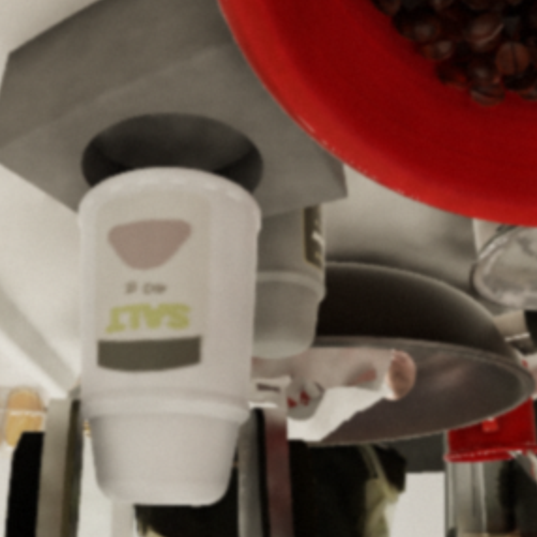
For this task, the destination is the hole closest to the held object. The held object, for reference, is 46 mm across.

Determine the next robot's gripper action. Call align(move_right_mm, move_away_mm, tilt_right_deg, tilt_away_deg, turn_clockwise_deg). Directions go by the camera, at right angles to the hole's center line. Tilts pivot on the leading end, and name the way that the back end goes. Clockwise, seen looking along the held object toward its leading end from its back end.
align(0.4, 0.3, 0, -1, 0)

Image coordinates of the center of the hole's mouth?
(172,171)

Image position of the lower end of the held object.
(169,217)

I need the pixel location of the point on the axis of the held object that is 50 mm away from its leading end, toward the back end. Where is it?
(164,412)

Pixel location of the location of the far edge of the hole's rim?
(171,217)

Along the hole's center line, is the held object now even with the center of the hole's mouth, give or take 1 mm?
no

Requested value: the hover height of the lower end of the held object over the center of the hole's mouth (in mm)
14.6 mm

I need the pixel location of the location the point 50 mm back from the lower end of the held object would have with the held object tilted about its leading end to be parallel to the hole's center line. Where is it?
(163,412)

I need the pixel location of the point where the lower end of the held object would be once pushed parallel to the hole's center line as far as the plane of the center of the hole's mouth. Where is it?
(170,171)
